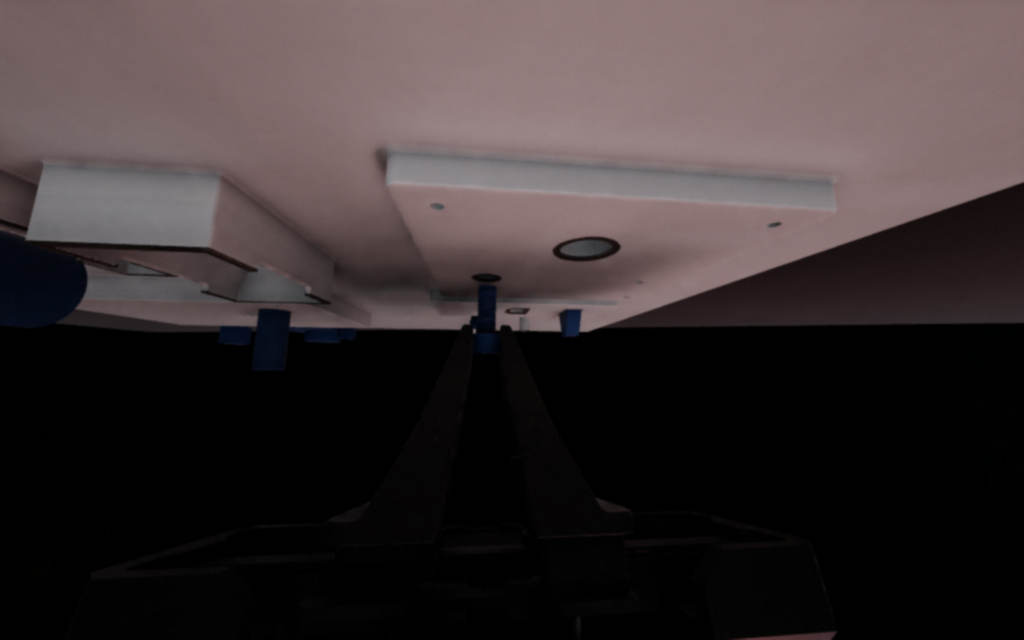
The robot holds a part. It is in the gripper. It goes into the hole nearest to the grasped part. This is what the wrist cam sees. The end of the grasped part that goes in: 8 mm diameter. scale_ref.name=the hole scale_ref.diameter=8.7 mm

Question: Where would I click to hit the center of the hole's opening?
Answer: [486, 278]
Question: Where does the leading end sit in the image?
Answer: [487, 286]
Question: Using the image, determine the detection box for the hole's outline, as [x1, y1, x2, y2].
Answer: [476, 275, 496, 280]
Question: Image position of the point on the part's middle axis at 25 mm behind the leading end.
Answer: [486, 345]
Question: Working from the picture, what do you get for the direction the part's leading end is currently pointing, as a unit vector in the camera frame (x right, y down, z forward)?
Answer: [0.01, -0.99, 0.12]
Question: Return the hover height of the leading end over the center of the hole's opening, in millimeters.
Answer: 5 mm
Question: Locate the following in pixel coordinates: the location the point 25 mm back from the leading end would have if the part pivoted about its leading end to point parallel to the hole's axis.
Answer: [486, 345]
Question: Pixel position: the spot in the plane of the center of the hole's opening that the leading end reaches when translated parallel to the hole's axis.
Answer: [487, 276]
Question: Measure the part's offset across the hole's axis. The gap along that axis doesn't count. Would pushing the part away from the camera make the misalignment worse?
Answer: No
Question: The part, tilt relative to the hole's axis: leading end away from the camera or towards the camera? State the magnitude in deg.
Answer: towards, 1.6°
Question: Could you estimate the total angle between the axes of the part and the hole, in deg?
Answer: 1.7°
